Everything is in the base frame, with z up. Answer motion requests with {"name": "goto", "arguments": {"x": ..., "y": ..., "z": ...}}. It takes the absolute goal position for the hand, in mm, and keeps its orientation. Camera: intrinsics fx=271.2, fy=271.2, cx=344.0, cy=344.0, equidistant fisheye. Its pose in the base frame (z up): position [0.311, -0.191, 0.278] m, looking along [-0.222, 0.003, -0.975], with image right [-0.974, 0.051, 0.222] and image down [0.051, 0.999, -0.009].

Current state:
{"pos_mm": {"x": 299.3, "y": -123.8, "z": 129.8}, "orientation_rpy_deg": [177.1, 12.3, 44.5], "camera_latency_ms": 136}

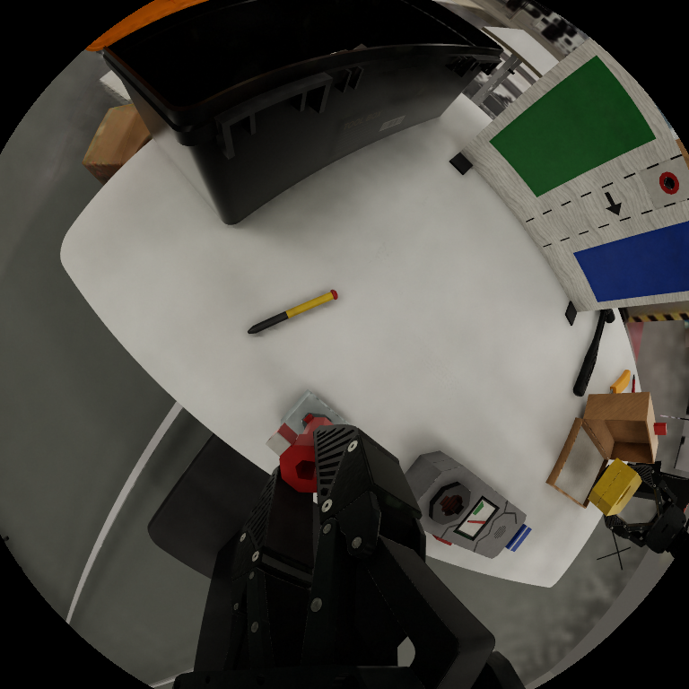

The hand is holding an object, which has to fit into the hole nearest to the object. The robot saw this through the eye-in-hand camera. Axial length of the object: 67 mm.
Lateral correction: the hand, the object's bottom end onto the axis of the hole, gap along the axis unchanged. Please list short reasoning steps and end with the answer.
Now at {"x": 299.3, "y": -123.8, "z": 129.8}
Move by {"x": -0.2, "y": 3.5, "z": 0.0}
x: 299.3 - 0.2 = 299.1
y: -123.8 + 3.5 = -120.3
z: 129.8 + 0.0 = 129.8
=> {"name": "goto", "arguments": {"x": 299.1, "y": -120.3, "z": 129.8}}

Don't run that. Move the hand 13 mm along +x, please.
{"name": "goto", "arguments": {"x": 312.3, "y": -123.8, "z": 129.8}}
